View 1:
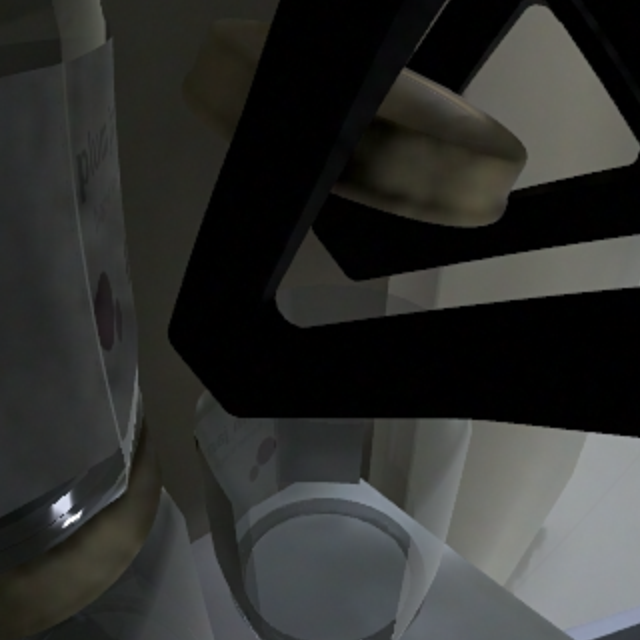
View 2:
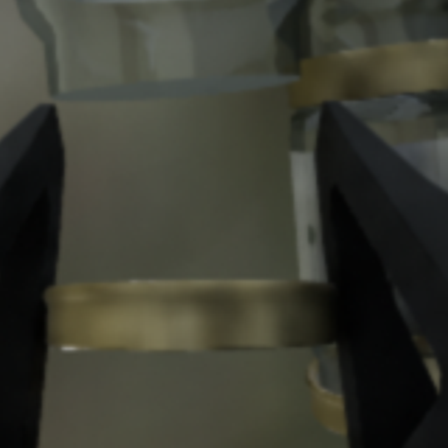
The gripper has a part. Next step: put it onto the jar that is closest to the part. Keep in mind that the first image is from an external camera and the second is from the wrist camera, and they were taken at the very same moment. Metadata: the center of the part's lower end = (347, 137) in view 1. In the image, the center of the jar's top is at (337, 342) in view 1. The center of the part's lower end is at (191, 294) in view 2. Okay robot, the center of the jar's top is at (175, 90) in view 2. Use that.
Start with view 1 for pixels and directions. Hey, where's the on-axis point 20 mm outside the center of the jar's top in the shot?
(344, 228)
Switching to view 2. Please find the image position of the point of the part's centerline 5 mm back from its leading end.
(191, 323)
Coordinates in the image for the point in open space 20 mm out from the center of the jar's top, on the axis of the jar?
(185, 212)
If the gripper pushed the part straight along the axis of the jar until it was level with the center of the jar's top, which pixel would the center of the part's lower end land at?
(174, 90)
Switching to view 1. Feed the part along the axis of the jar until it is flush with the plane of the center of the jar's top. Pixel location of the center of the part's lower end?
(334, 341)
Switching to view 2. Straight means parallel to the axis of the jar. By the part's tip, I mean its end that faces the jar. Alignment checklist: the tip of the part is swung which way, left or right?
right
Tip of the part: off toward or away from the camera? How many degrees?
Away, 18°
